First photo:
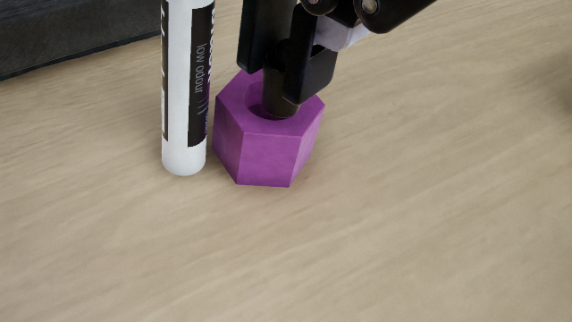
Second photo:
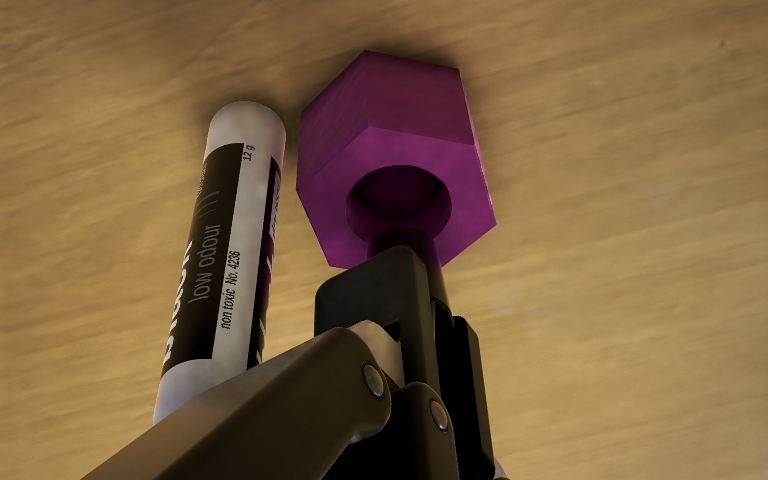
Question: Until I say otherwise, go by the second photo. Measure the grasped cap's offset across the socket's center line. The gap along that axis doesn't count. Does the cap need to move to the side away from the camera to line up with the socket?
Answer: No
